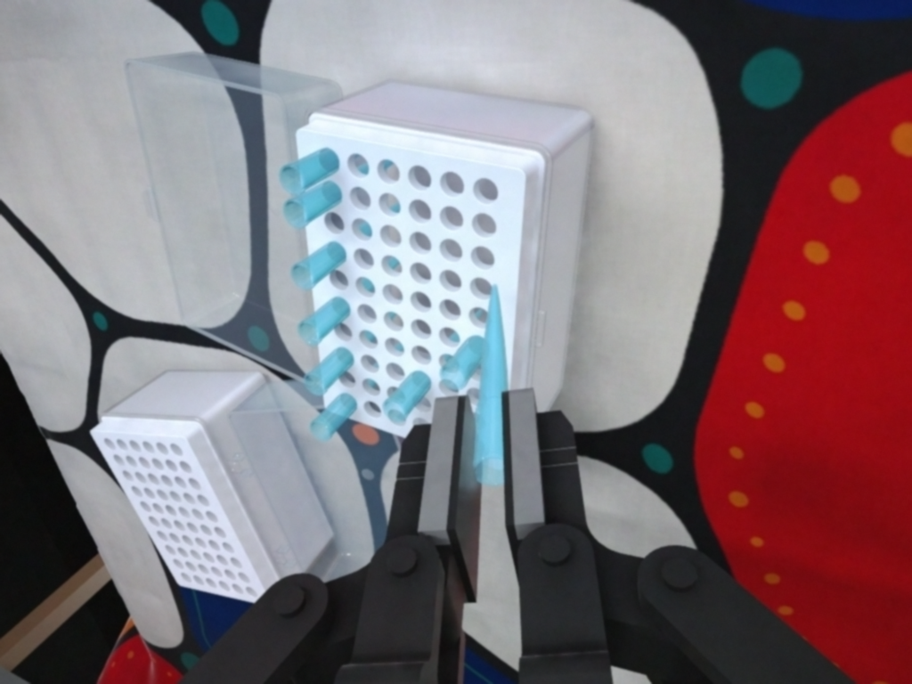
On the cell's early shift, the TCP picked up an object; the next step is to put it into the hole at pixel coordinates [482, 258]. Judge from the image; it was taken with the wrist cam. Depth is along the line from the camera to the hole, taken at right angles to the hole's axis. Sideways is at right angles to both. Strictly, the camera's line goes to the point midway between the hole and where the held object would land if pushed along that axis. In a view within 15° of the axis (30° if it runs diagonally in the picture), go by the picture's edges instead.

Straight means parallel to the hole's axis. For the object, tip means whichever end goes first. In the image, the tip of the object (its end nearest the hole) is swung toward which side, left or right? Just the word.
left

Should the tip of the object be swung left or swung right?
It should be swung right.

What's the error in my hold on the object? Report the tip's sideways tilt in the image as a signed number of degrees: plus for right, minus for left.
-21°

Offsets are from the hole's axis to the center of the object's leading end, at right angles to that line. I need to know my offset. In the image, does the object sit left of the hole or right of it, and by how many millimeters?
Right of it, 8.1 mm

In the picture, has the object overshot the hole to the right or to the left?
It has overshot to the right.
